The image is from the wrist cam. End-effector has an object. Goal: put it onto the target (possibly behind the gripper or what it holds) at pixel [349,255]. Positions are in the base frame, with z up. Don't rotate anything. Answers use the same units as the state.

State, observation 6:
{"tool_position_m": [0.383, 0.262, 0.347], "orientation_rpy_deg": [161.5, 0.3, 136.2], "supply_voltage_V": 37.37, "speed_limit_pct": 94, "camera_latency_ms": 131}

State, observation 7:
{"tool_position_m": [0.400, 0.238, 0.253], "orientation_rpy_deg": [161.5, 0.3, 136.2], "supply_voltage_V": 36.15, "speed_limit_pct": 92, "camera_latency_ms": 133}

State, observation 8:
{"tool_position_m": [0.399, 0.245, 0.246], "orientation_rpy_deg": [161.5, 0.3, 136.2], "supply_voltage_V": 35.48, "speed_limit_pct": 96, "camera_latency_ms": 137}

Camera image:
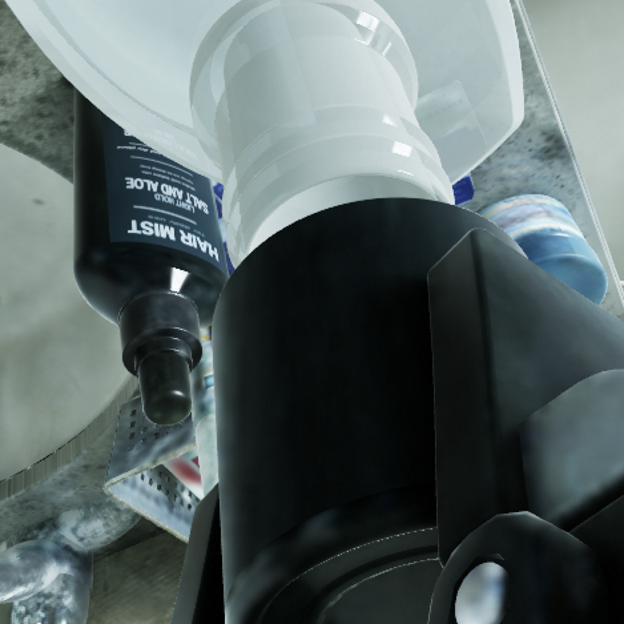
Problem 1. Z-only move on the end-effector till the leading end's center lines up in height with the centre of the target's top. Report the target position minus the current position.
[0.000, 0.000, -0.025]
